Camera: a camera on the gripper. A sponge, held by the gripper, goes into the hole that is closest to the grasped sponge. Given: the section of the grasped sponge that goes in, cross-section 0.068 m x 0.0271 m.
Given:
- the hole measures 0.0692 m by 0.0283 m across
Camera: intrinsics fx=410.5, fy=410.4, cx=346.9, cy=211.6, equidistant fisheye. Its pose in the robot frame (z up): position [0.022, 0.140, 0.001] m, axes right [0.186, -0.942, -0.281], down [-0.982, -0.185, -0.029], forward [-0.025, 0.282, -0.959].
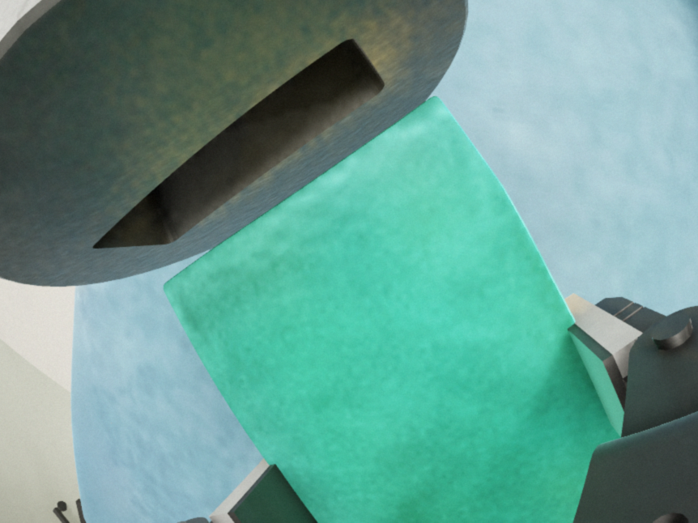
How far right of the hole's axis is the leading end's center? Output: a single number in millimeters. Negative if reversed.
10
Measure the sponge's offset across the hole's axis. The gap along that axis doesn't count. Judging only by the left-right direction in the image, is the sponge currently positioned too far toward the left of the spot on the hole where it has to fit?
No
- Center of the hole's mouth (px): (234, 164)
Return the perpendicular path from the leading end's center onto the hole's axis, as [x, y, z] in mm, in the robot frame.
[-5.0, 5.5, 7.3]
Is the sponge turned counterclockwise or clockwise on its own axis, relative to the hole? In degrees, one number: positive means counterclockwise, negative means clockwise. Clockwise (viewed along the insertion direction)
-1
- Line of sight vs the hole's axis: 67°
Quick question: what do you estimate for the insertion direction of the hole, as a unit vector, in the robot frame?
[0.74, 0.67, 0.00]
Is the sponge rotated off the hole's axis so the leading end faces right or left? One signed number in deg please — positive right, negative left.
-1
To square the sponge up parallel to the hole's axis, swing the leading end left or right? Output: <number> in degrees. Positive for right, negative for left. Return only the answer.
1
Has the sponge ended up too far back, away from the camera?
Yes
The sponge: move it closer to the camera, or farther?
Closer
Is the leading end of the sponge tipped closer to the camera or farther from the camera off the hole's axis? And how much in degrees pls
Closer, 1°
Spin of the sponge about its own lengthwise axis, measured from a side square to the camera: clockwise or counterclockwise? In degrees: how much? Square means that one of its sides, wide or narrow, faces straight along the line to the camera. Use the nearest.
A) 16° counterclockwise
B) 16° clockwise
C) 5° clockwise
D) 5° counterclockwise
A
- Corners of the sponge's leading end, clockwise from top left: (157, 281), (437, 87), (443, 123), (222, 269)
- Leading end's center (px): (304, 198)
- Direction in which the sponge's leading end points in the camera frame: [-0.51, -0.85, 0.16]
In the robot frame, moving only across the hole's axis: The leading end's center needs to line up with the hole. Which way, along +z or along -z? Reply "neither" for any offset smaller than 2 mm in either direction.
+z
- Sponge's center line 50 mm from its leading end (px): (426, 402)
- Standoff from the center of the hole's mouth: 12 mm
